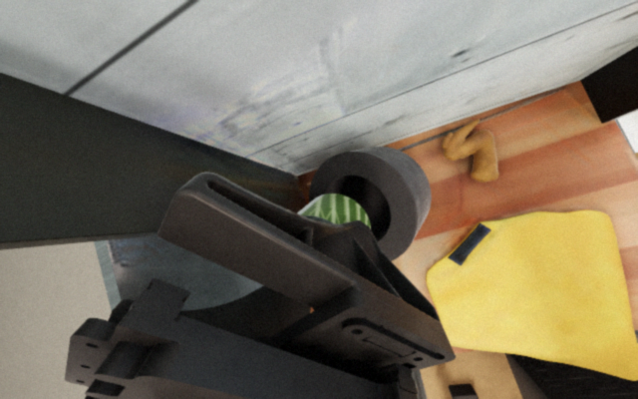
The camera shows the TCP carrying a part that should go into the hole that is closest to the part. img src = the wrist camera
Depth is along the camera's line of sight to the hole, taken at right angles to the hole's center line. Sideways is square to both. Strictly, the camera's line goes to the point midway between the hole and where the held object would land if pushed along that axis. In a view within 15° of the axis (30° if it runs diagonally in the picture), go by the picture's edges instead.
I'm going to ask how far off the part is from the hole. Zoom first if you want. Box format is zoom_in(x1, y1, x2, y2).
zoom_in(280, 160, 440, 320)
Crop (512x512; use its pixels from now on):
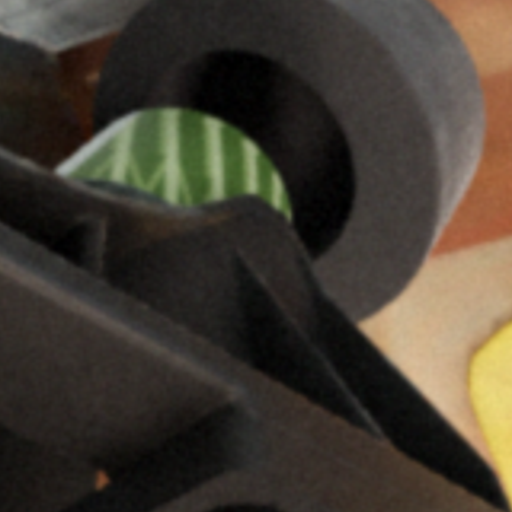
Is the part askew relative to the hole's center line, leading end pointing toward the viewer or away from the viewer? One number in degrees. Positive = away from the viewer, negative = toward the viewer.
13
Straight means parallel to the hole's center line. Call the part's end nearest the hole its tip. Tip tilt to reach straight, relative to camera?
13° toward the camera.
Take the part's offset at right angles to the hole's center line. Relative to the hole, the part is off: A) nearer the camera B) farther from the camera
B
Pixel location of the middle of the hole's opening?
(235, 166)
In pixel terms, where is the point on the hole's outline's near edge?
(326, 102)
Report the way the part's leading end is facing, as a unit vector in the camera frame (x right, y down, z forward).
[0.35, -0.31, 0.88]
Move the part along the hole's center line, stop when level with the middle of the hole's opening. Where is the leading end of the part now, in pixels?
(202, 196)
